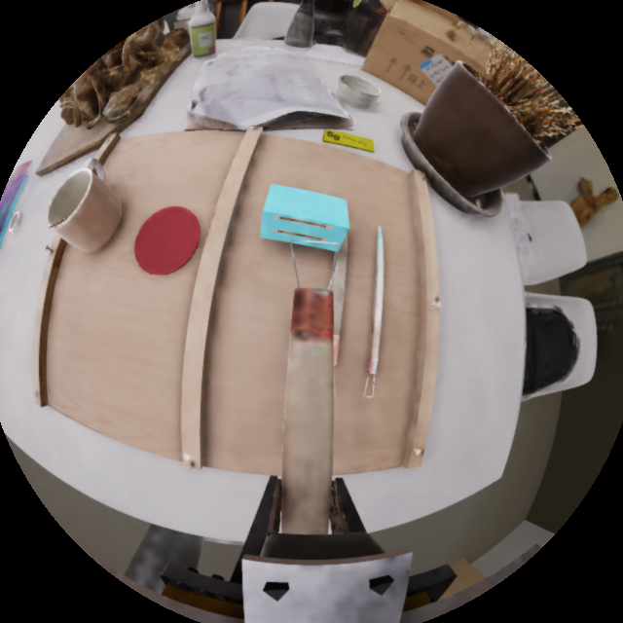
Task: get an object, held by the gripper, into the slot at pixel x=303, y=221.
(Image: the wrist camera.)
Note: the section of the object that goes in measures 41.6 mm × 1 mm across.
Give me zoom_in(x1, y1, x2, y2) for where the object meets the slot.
zoom_in(190, 170, 460, 440)
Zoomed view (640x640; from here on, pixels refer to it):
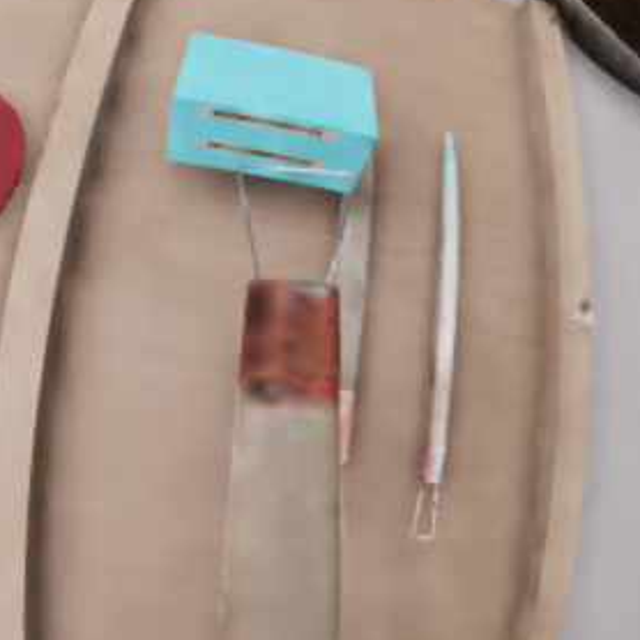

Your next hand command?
Turn the object 10 deg clockwise, as seen from its tail end. Shift the object 12 mm to the left and 1 mm away from the viewer. Then push it straight in.

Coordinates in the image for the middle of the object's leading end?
(298, 168)

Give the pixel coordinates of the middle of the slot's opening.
(268, 122)

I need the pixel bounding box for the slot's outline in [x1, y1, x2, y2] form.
[212, 111, 324, 135]

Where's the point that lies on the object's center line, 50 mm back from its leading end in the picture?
(293, 291)

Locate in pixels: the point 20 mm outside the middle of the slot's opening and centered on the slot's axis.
(265, 158)

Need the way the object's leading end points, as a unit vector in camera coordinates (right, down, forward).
[0.04, -0.89, 0.46]

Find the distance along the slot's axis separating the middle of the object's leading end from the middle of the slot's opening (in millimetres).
25 mm

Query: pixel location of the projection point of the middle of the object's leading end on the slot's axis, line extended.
(264, 168)

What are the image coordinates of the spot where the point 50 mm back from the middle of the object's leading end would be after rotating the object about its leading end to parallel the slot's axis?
(293, 291)

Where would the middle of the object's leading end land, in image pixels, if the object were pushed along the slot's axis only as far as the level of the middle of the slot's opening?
(299, 122)
